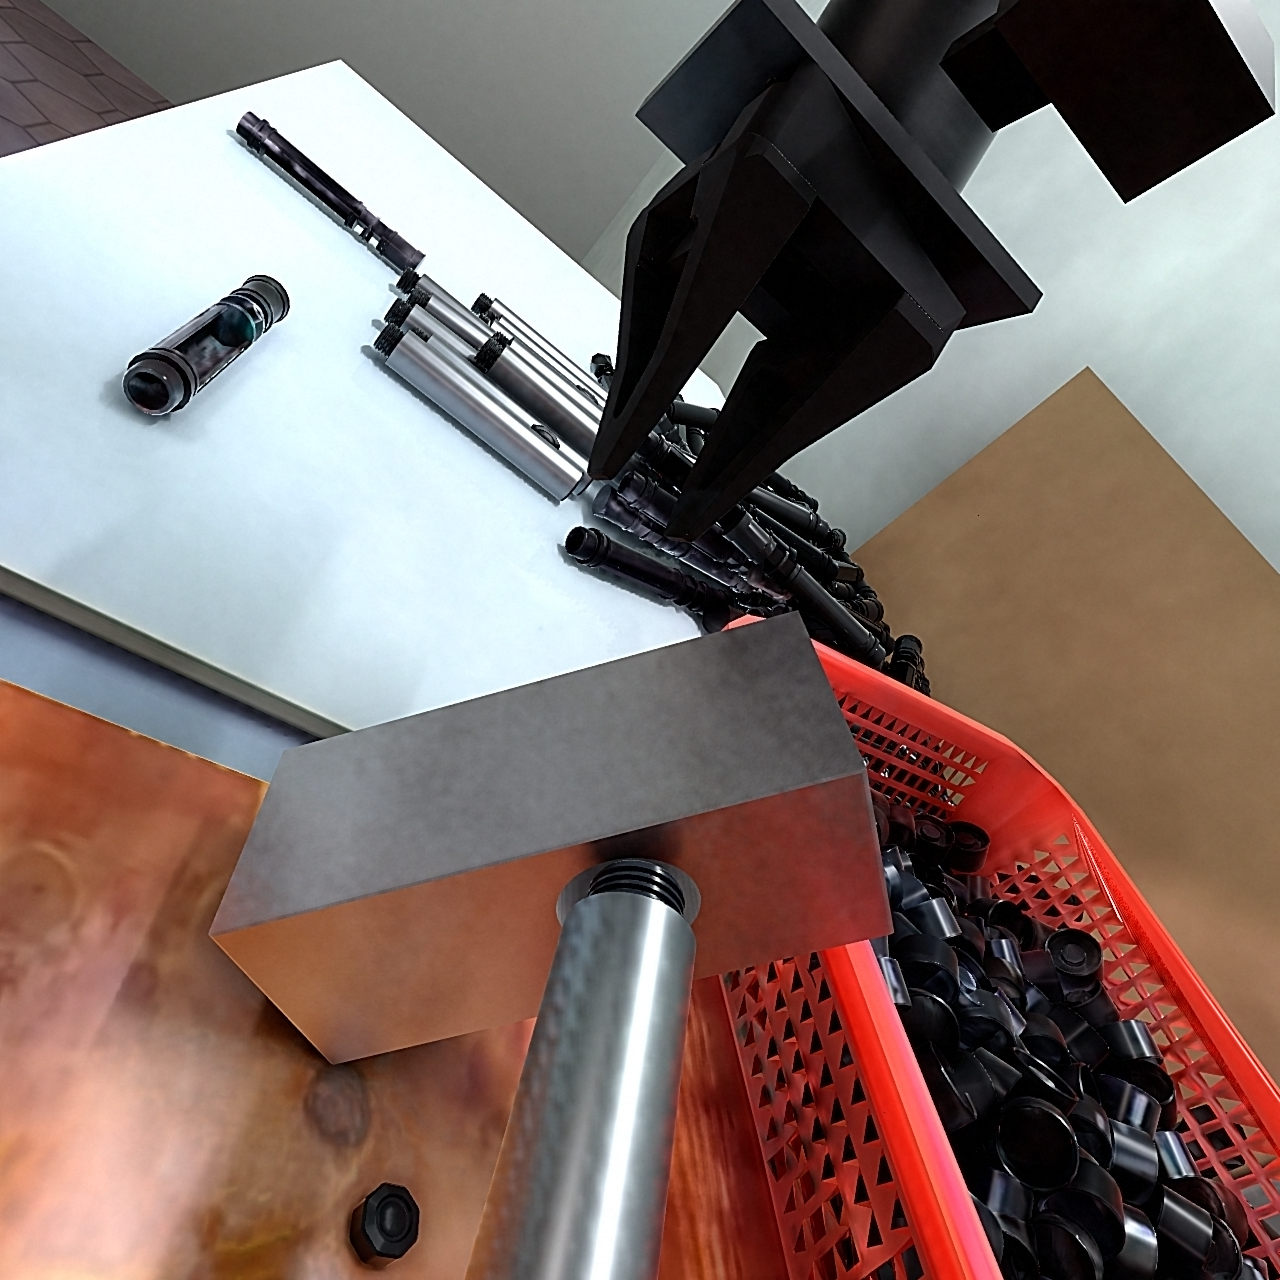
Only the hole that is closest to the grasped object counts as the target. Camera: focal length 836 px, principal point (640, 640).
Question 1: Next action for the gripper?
Swing the grasped object's back end 13 degrees right, pivoting on its leading end. Shift the grasped object 2 mm left and 11 mm to the far side. Then guide it straight in.
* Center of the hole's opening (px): (628, 907)
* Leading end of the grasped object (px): (638, 889)
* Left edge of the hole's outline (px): (556, 914)
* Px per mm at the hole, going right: 4.7
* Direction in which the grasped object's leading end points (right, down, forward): [0.15, -0.55, 0.82]
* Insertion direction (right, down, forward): [-0.07, -0.56, 0.82]
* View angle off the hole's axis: 52 degrees
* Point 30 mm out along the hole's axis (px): (639, 1040)
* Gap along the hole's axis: 5 mm
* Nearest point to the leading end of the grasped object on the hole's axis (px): (630, 925)
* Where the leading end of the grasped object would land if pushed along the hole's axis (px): (636, 870)
